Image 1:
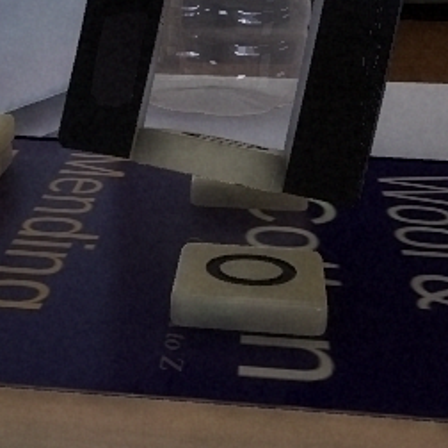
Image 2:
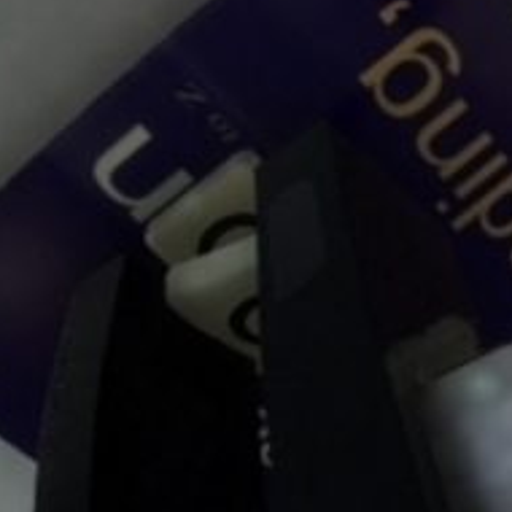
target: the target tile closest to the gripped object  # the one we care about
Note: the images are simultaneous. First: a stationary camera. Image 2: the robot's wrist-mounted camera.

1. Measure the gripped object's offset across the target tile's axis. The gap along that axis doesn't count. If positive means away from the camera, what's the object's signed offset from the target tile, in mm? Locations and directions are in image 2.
-2.0 mm
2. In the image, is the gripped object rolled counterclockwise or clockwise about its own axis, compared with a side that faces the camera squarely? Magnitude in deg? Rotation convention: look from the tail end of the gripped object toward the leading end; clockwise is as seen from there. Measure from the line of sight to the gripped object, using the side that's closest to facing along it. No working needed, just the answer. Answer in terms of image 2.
23.0 deg counterclockwise
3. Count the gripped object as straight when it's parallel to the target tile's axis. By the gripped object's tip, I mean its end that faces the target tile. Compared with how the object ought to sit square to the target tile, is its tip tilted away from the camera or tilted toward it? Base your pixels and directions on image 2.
Toward it
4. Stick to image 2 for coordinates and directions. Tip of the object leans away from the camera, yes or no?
No
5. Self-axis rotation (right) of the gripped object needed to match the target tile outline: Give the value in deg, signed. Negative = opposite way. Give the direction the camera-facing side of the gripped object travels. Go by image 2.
-12.4
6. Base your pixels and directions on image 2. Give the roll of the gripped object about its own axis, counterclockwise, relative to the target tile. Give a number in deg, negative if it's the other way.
-12.4
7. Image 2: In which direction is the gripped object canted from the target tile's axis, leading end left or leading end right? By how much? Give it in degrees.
2.0 deg left
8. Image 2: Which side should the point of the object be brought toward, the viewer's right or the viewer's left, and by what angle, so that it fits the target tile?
The viewer's right, 2.0°
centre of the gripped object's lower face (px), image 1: (218, 174)
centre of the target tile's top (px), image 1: (250, 269)
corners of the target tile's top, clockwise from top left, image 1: (182, 239), (323, 248), (329, 305), (169, 293)
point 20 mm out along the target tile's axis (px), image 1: (259, 119)
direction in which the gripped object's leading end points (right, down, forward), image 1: [-0.19, 0.98, 0.06]
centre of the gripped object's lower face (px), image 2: (279, 289)
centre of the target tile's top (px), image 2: (240, 249)
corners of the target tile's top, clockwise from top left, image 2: (138, 241), (246, 156), (342, 253), (236, 327)
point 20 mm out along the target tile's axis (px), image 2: (240, 348)
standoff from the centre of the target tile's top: 12.1 mm
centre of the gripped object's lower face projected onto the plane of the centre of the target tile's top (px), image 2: (274, 235)
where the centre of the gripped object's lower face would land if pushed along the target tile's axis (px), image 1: (214, 263)
